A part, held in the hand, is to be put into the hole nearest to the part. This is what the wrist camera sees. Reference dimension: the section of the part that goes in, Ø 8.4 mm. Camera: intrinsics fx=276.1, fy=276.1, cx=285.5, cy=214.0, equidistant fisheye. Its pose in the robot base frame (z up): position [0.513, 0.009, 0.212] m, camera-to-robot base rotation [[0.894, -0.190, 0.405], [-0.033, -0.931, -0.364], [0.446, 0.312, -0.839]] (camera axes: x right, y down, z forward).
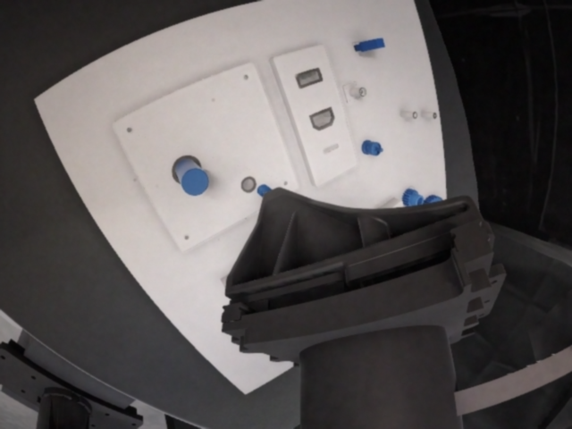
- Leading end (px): [262, 189]
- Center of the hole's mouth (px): [248, 184]
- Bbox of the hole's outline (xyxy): [243, 179, 254, 190]
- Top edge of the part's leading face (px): [262, 183]
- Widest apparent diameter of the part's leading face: 12 px
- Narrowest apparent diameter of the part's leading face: 10 px
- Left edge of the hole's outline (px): [243, 185]
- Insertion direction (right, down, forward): [-0.45, -0.31, 0.84]
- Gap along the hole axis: 23.7 mm
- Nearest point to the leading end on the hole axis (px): [259, 192]
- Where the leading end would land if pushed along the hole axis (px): [251, 182]

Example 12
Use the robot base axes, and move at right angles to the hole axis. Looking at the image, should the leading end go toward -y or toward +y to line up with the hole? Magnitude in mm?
-y, 1.5 mm

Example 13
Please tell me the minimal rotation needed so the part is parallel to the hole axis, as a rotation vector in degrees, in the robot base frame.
[-8, -4, 0]

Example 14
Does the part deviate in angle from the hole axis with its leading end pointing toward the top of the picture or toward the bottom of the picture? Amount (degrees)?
Unclear from this view: probably between 20° up and 20° down. A closer look or another angle would help.

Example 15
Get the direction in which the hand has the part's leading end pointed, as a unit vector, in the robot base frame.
[-0.07, 0.14, -0.99]

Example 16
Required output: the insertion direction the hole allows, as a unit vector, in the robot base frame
[0.00, 0.00, -1.00]

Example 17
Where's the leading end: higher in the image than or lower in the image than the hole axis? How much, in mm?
Higher, 1.6 mm
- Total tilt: 9°
